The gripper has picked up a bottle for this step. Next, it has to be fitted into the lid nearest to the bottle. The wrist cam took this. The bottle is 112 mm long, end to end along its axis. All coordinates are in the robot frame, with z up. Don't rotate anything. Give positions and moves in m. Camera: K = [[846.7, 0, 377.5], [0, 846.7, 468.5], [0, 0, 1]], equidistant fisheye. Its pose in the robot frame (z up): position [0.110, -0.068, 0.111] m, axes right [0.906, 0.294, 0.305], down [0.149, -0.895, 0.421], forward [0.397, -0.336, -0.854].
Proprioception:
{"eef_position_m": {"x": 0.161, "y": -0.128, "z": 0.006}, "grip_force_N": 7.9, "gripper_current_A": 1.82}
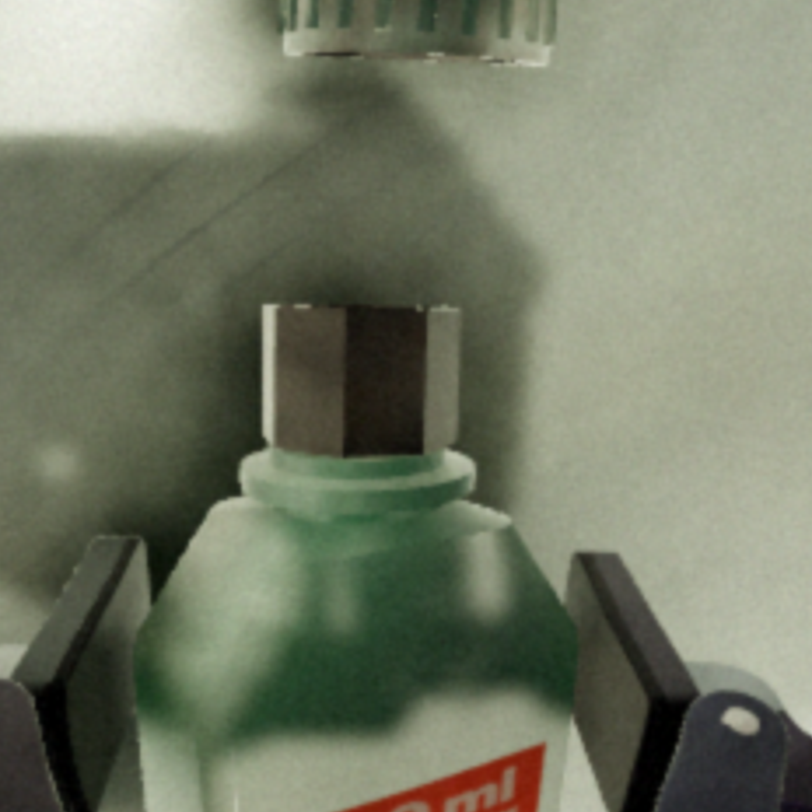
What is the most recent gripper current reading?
1.82 A
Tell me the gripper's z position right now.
0.006
